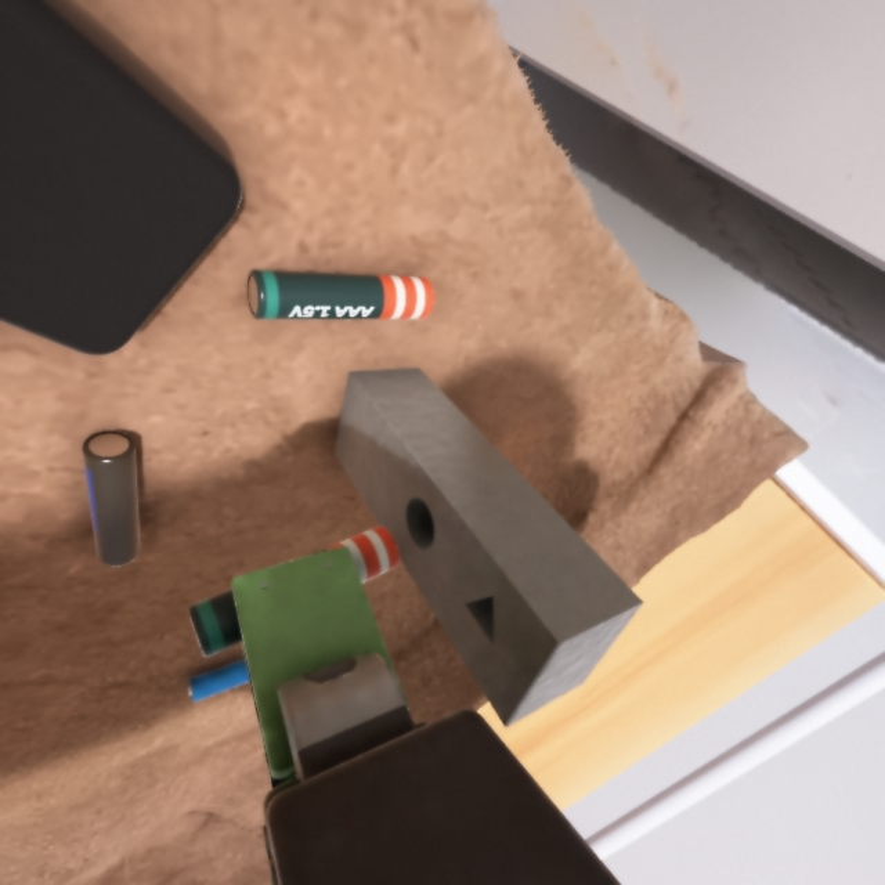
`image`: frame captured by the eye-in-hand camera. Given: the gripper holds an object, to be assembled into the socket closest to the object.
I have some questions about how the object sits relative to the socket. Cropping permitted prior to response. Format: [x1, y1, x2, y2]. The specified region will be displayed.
[340, 470, 480, 610]
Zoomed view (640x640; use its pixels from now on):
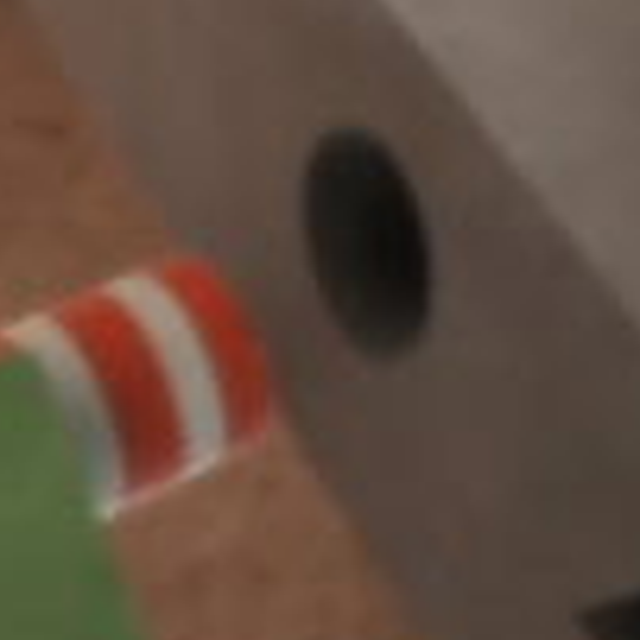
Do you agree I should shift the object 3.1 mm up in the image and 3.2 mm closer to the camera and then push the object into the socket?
No. Swing the object's tail end 9 deg up in the image and 4 deg closer to the camera, pivoting on its leading end. Then make that move, and push it straight in.
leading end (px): (240, 339)
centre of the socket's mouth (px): (364, 244)
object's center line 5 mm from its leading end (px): (155, 377)
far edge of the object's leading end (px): (204, 347)
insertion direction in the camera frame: [0.82, -0.12, 0.55]
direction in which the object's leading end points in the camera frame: [0.81, -0.28, 0.52]
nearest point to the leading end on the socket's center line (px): (252, 272)
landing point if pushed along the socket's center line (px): (350, 310)
